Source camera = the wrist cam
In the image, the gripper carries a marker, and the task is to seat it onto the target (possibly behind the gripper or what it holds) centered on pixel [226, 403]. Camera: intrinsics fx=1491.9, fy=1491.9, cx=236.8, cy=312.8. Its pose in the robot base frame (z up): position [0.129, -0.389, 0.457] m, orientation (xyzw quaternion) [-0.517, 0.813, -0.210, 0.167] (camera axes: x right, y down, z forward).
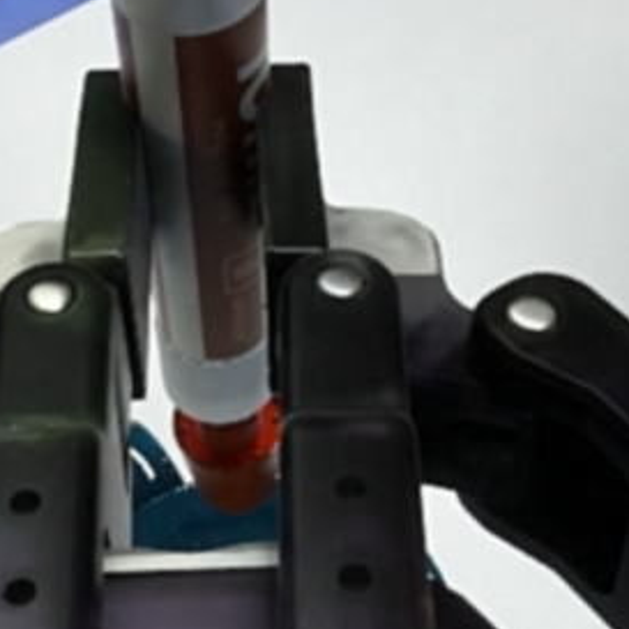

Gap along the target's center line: 10.2 mm
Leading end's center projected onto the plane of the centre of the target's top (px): (224, 404)
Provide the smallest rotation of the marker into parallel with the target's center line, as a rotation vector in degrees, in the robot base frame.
[-3, -3, 0]
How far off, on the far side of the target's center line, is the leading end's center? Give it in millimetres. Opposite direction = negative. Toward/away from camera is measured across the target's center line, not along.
0.0
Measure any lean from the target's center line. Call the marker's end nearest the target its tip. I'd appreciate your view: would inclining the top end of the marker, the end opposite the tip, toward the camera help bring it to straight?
Yes
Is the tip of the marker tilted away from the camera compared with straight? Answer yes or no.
no
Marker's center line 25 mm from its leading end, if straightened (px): (208, 288)
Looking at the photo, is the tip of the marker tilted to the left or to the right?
To the left.
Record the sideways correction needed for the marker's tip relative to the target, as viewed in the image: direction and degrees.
Right, 1.6°
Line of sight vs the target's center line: 27.7°
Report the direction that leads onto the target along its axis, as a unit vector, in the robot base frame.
[0.00, 0.00, -1.00]
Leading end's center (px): (220, 373)
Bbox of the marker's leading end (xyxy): [162, 325, 278, 424]
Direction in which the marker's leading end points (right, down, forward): [0.04, 0.57, 0.82]
